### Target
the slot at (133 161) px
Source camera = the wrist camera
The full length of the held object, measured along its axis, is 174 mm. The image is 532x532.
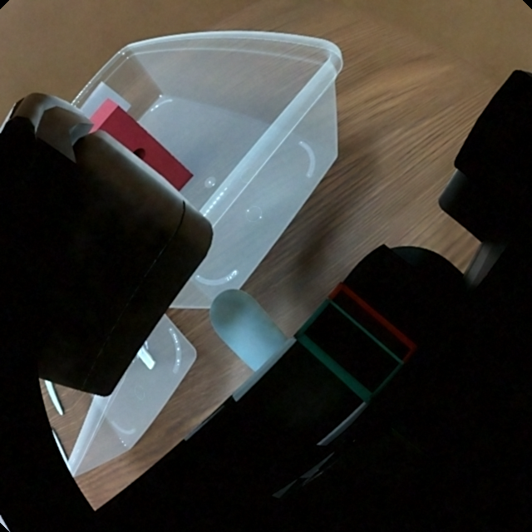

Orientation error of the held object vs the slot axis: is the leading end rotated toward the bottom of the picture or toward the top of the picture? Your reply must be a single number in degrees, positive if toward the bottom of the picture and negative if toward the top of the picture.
-5.9

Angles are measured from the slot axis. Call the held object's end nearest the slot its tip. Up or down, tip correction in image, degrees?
Down 5.9°

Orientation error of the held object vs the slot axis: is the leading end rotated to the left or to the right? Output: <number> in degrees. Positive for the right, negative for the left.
-1.0

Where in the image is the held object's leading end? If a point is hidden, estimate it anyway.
(217, 296)

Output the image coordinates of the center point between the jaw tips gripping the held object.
(343, 419)

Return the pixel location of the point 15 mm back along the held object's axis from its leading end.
(239, 321)

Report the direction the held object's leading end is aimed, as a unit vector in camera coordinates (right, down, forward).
[-0.68, -0.68, 0.27]

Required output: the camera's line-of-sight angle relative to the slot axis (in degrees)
30.6

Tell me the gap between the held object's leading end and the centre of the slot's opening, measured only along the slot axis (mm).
140.6

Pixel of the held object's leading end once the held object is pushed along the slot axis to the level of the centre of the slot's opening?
(115, 165)
